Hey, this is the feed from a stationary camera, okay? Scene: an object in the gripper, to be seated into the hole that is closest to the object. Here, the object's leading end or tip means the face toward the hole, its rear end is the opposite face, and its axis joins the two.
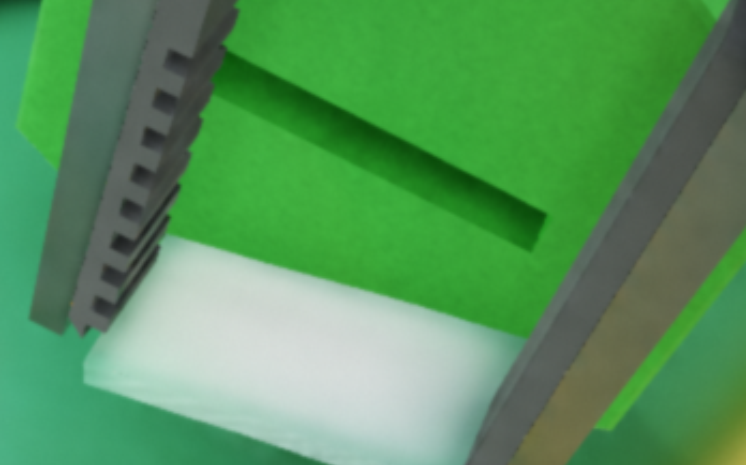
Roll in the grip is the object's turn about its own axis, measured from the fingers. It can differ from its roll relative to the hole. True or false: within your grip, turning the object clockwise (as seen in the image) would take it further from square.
False

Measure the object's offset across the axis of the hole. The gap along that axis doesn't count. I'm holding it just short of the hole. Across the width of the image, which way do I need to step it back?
To the left.

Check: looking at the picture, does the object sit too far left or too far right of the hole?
Too far right

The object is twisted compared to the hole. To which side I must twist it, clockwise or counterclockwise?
Clockwise

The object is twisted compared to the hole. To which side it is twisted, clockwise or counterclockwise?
Counterclockwise
